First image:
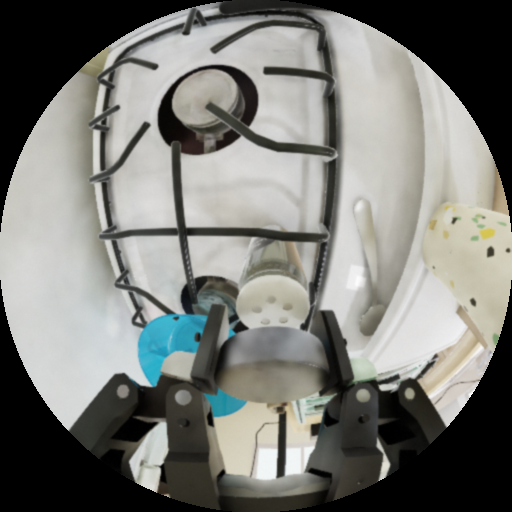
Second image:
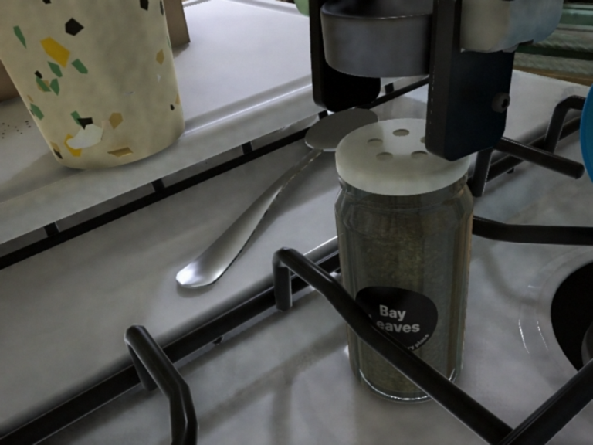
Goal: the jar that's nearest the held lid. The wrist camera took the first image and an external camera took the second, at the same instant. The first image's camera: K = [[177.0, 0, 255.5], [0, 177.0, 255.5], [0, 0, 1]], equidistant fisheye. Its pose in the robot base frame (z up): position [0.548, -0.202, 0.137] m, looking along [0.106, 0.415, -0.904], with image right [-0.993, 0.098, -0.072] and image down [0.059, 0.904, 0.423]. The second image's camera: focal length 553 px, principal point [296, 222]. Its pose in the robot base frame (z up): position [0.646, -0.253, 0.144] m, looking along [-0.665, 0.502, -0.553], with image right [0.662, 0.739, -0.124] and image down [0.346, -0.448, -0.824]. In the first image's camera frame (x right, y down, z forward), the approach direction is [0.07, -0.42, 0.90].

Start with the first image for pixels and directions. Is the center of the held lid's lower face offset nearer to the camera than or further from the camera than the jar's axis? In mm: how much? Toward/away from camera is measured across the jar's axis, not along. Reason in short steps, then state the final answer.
The first image: leading end at [271, 358], jar at [272, 312]
The second image: leading end at [406, 50], jar at [401, 144]
Let g be the gap along the axis, d the offset away from the first image's camera, and s the offset to the right in the first image
s ≈ -0.4 mm
In the first image it looks 20.3 mm out along the axis: 0.68 g + 0.73 d = 20.3
In the second image it looks 1.8 mm across the axis (right is positive): 0.67 d - 0.74 s = 1.8
Solving: g = 27.4 mm, d = 2.2 mm
Final answer: further, 2.2 mm
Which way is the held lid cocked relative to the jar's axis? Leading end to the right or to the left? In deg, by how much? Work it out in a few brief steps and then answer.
Leading end at [271, 358]
10 mm back along its center line: [272, 379]
If it were straight, that would be at [271, 379]
The difference has a component of 0.5 px to the right
At about 2.62 px/mm, that's 0.5 / 2.62 = 0.2 mm
Its rear end leans asin(0.2 / 10) = 1° that way, so its leading end points to the left
Final answer: left, 1°
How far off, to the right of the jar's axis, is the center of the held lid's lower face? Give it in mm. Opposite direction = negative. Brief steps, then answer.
Leading end at [271, 358], jar at [272, 312]
Gap along the axis ≈ 27.2 mm
Pushed straight on, it lands at [272, 315]
Its miss has a component of 0.7 px to the left
Scale that way ≈ 1.91 px/mm
Offset = 0.7 / 1.91 = 0.4 mm
Final answer: -0.4
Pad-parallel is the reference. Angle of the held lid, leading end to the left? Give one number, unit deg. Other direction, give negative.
0
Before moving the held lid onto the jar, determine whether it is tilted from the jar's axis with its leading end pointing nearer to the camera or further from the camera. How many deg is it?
0°
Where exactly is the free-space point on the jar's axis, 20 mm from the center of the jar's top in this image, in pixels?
[272, 342]
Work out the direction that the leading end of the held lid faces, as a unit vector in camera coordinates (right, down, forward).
[0.05, -0.42, 0.90]
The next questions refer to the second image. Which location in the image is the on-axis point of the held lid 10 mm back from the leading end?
[405, 12]
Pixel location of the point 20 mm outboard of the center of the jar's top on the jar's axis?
[400, 79]
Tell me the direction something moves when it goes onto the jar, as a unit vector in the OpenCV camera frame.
[0.12, 0.82, 0.55]
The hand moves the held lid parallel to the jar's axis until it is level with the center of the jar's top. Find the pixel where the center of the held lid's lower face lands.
[407, 142]
